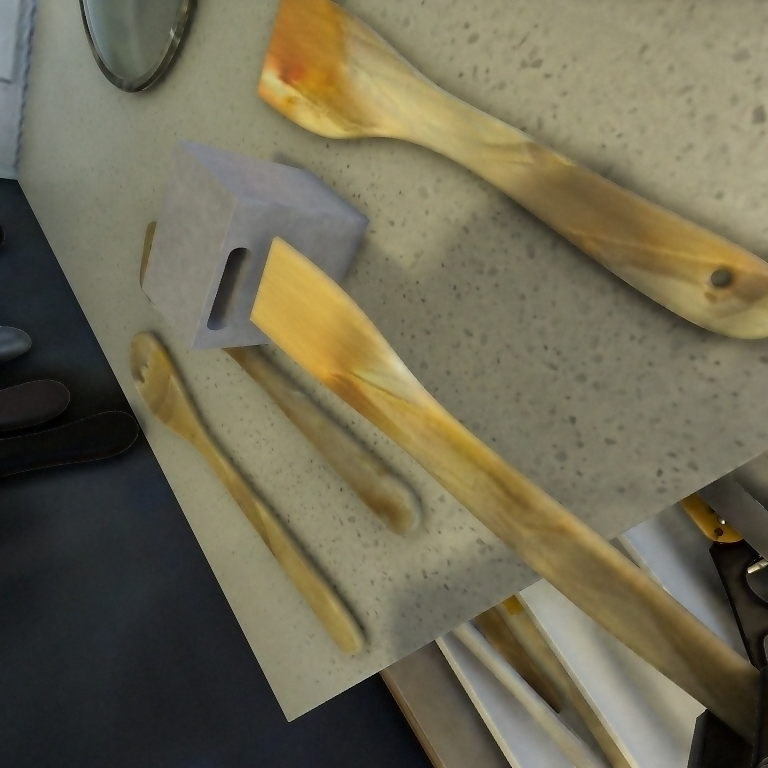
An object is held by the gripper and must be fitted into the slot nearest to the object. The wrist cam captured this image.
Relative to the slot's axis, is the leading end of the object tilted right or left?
left
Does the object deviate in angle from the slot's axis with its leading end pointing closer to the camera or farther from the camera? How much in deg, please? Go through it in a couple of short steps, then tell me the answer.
If it were straight, the object would be seen about 48° from end-on
It's seen about 46° from end-on
Its back end leans 48 - 46 = 2° closer to the camera, so its leading end points farther from the camera
Answer: farther, 2°
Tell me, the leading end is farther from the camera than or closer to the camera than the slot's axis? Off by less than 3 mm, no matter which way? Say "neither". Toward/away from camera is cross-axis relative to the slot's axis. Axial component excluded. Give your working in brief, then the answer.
Leading end at (263, 279), slot at (228, 291)
Gap along the axis ≈ 14.3 mm
Pushed straight in, it lands at (245, 260)
Its miss has a component of 12.4 px closer to the camera
Scale that way ≈ 1.74 px/mm
Offset = 12.4 / 1.74 = 7.1 mm
Answer: closer
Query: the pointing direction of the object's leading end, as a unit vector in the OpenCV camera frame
[-0.69, -0.58, 0.43]
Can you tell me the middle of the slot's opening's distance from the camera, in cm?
22.7 cm
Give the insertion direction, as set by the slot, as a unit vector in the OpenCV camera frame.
[-0.64, -0.65, 0.41]
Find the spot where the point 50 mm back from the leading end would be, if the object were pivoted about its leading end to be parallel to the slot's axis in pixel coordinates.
(336, 356)
